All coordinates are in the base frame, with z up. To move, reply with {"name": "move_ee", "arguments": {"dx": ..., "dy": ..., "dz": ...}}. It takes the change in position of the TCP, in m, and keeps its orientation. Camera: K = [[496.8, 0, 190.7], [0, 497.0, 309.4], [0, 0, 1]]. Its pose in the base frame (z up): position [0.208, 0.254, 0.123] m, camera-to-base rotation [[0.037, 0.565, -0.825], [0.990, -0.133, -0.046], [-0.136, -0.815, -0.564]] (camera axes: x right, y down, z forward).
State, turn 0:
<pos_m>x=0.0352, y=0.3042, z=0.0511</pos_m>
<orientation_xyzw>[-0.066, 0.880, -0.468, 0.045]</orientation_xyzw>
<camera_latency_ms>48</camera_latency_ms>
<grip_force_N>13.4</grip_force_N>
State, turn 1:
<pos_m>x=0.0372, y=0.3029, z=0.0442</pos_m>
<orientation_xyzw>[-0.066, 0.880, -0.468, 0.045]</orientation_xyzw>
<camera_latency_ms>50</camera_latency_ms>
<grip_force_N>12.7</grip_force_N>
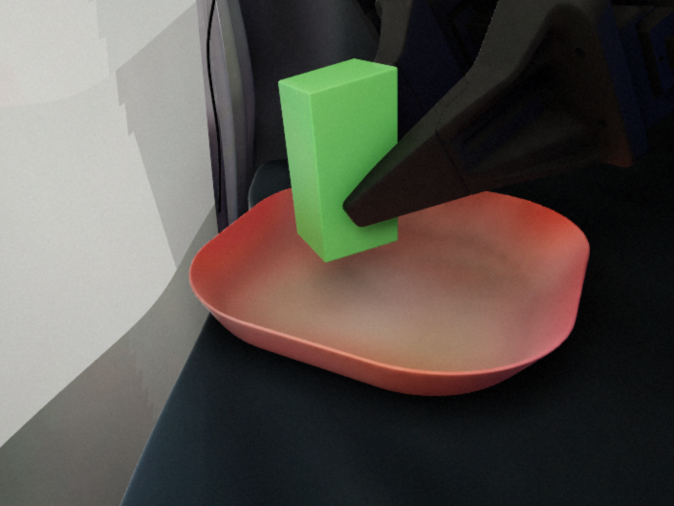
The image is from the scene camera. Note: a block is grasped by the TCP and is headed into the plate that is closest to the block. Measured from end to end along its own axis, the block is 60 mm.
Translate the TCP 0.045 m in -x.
{"name": "move_ee", "arguments": {"dx": -0.0450, "dy": 0.0000, "dz": 0.0000}}
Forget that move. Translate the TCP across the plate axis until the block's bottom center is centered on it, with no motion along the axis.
{"name": "move_ee", "arguments": {"dx": -0.0004, "dy": 0.0128, "dz": 0.0000}}
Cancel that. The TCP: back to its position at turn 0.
{"name": "move_ee", "arguments": {"dx": -0.0020, "dy": 0.0013, "dz": 0.0069}}
